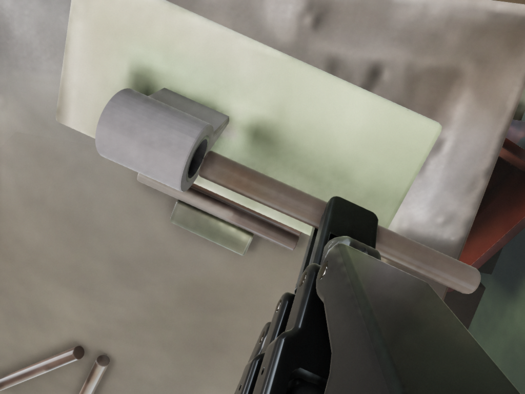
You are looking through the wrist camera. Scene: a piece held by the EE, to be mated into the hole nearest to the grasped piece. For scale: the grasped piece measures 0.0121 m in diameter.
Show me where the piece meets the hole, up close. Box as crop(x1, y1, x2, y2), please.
crop(150, 90, 290, 230)
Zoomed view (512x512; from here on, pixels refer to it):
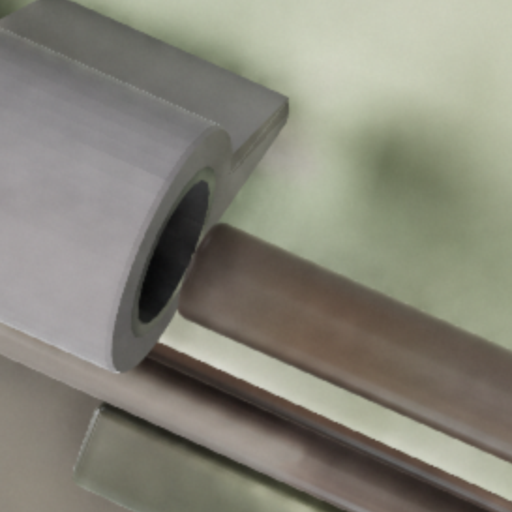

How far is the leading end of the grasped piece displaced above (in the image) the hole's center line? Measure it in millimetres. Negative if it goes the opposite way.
0

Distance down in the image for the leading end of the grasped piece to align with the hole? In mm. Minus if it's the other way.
0

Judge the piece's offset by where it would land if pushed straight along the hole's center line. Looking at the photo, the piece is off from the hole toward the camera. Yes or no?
No

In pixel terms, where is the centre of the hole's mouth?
(174, 252)

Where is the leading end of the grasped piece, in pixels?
(196, 267)

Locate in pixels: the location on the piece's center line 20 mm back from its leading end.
(355, 337)

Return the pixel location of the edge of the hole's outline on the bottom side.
(143, 324)

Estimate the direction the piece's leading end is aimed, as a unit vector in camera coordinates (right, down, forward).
[-0.91, -0.41, -0.02]

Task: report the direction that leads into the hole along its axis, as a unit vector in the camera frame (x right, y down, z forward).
[-0.91, -0.41, 0.01]

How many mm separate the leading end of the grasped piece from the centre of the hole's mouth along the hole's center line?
3 mm

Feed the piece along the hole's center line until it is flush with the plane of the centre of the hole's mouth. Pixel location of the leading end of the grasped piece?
(177, 258)
